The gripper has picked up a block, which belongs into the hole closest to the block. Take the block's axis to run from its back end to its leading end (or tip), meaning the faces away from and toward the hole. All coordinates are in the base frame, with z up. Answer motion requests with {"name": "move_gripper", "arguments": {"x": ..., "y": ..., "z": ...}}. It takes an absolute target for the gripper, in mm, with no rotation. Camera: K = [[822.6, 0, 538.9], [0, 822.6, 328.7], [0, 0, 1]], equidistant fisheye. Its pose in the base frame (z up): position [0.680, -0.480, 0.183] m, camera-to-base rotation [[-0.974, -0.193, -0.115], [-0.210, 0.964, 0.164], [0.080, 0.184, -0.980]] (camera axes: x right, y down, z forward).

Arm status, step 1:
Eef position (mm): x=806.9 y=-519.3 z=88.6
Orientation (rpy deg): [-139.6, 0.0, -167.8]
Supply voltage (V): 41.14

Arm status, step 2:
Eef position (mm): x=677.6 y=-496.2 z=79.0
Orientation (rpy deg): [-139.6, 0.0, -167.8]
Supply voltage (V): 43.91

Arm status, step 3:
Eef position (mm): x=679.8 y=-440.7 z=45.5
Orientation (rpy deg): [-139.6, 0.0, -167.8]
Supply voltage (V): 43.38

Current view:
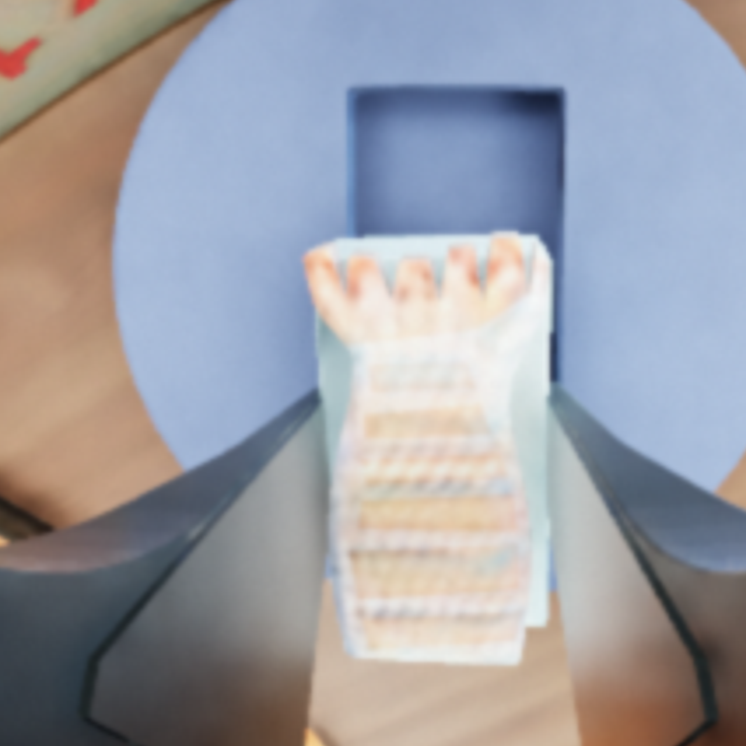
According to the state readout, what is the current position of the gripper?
x=679.8 y=-440.7 z=45.5
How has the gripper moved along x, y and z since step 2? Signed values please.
x=2.2 y=55.5 z=-33.5
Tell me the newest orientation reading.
[-139.6, 0.0, -167.8]
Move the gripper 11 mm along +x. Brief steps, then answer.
Now at x=679.8 y=-440.7 z=45.5
Move by x=11.0 y=0.0 z=0.0
x: 679.8 + 11.0 = 690.8
y: -440.7 + 0.0 = -440.7
z: 45.5 + 0.0 = 45.5
=> {"name": "move_gripper", "arguments": {"x": 690.8, "y": -440.7, "z": 45.5}}
